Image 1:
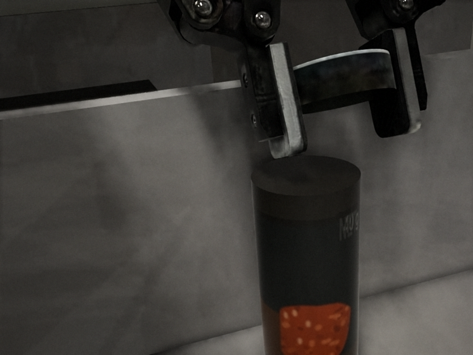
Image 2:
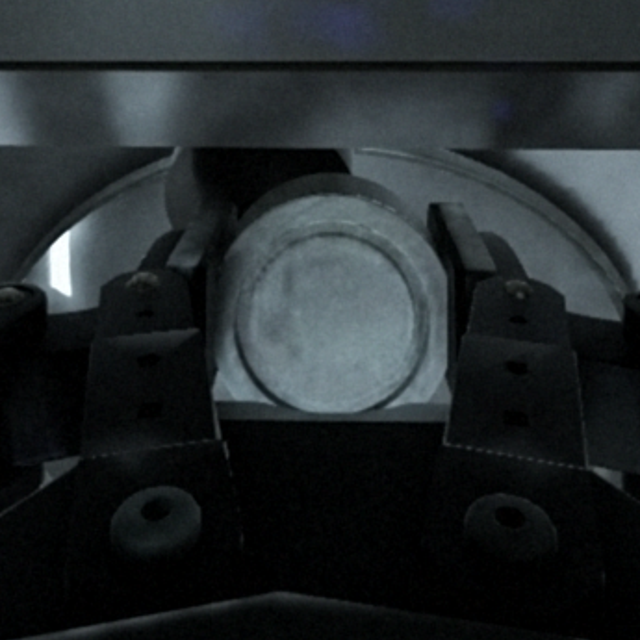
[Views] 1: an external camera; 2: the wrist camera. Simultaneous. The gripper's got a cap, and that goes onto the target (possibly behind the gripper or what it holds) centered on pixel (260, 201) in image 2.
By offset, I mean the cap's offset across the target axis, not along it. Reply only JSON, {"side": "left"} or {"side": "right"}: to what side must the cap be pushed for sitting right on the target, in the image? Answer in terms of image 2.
{"side": "left"}
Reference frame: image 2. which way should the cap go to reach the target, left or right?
left
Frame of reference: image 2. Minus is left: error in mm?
14 mm
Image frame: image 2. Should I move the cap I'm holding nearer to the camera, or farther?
I should move it farther.
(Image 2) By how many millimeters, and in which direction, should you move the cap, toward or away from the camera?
2 mm away from the camera
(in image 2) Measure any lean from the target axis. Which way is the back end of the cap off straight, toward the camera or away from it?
Toward the camera, by 22°.
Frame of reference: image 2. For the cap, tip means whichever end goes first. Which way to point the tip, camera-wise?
Toward the camera.
